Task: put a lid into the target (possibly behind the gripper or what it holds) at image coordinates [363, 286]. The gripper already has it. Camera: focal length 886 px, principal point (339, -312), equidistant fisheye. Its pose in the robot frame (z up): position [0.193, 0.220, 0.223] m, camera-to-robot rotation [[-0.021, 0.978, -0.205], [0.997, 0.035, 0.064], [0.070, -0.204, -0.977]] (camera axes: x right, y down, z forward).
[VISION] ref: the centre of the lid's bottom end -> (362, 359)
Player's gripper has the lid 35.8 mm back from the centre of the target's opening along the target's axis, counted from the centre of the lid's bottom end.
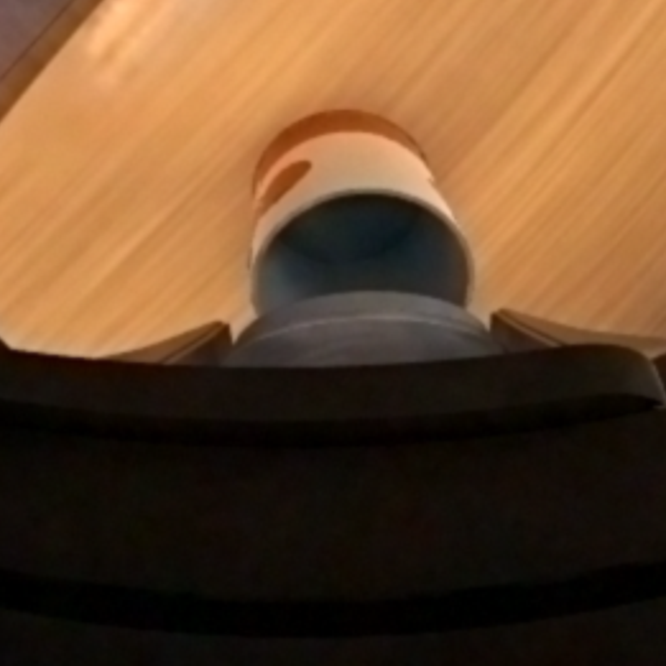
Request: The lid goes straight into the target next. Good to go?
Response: Not yet. Swing the lid's tail end 7° to the right and 26° nearer to the camera, pivoting on its leading end. Shift the lid 3 mm to the right and 5 mm further from the camera. Then slide it straight in.

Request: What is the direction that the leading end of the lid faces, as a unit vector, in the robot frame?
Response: [-0.45, 0.03, -0.89]

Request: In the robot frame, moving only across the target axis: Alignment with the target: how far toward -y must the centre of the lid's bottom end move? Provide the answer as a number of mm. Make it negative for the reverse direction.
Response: -4

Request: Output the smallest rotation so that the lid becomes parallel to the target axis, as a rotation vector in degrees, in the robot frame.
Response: [-2, -27, 0]
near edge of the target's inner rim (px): (345, 194)
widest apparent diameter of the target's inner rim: 213 px
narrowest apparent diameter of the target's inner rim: 175 px
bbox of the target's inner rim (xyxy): [256, 193, 467, 370]
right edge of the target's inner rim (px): (468, 264)
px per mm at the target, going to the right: 5.1
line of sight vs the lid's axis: 59°
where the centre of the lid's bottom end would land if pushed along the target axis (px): (345, 270)
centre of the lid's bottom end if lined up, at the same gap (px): (384, 378)
